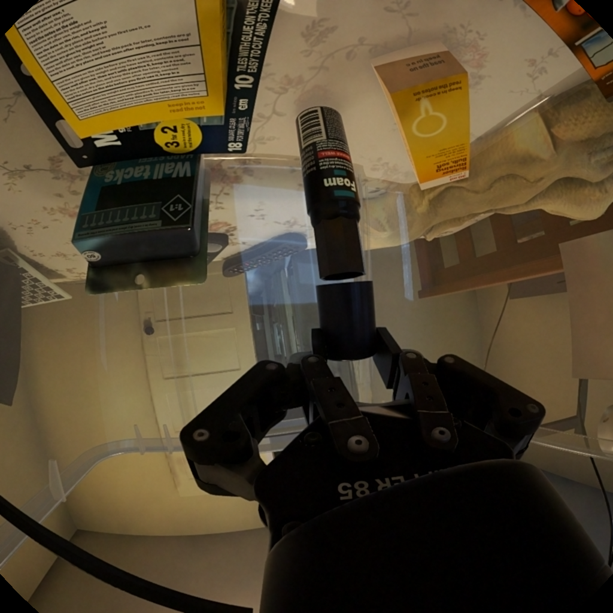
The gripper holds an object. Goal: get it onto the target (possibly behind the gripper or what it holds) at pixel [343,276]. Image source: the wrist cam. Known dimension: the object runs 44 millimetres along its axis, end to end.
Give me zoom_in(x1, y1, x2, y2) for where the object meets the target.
zoom_in(280, 260, 410, 390)
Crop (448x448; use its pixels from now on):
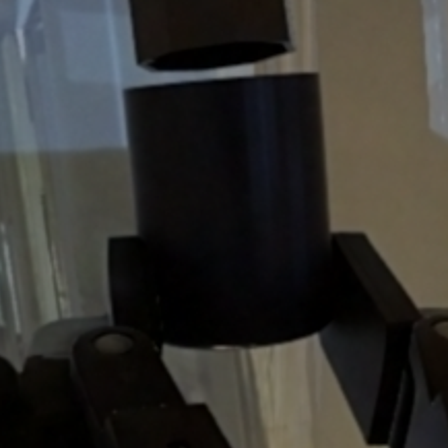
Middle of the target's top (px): (218, 57)
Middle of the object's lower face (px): (220, 80)
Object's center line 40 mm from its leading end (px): (238, 307)
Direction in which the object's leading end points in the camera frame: [-0.09, -1.00, -0.05]
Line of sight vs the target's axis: 81°
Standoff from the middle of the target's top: 4.2 mm
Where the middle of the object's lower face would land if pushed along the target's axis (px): (217, 57)
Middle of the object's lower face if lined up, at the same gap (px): (221, 81)
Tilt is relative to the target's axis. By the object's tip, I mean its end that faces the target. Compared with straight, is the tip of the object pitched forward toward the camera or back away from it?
The tip is pitched forward toward the camera.
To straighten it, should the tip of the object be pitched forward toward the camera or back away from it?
The tip should be pitched back away from the camera.
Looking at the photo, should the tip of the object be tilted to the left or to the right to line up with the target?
To the left.
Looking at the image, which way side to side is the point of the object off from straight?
Right
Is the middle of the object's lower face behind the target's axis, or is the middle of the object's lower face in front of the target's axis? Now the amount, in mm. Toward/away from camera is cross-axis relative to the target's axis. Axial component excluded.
Can't tell exactly from this view: somewhere between 9.0 mm in front and 2.0 mm behind. I'd look again from closer, or from another side.
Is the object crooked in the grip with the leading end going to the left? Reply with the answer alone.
Yes
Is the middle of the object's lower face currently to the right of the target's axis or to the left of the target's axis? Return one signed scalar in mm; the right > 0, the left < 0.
0.0
